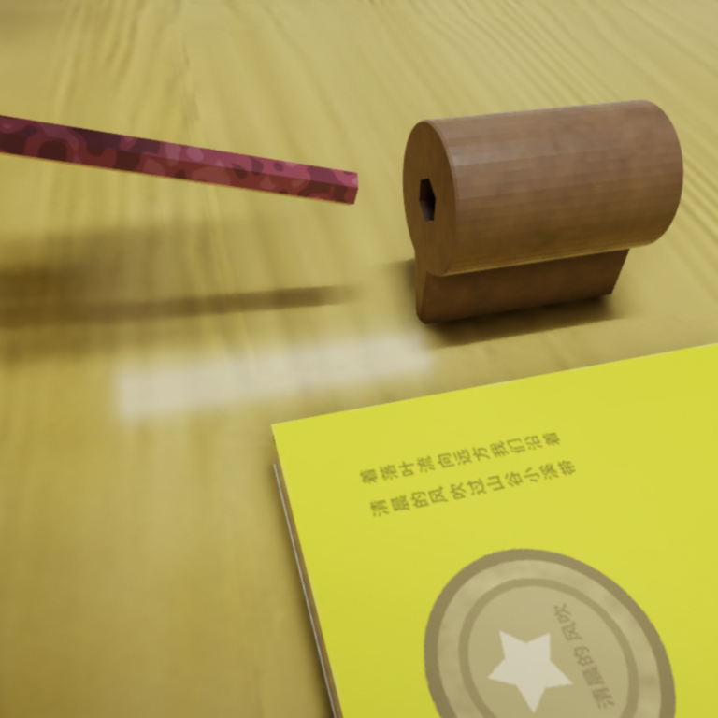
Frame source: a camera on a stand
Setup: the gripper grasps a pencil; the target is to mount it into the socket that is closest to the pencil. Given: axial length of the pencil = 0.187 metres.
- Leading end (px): [353, 189]
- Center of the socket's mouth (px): [427, 200]
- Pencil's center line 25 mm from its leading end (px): [230, 170]
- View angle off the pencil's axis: 73 degrees
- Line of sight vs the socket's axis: 70 degrees
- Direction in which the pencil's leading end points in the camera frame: [0.94, 0.07, 0.32]
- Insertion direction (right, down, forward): [0.96, -0.16, 0.22]
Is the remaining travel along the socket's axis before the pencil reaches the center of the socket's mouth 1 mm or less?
No
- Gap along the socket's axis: 13.8 mm
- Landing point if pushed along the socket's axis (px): [416, 182]
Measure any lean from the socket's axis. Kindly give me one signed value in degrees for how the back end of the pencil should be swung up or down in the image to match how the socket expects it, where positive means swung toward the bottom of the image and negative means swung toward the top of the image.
+14°
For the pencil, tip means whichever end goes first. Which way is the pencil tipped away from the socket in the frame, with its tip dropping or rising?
dropping
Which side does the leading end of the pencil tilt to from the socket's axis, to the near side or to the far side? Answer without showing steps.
Far side
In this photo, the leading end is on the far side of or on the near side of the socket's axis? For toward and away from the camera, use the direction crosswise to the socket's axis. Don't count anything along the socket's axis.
Far side
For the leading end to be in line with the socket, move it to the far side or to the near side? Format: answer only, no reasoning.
Near side
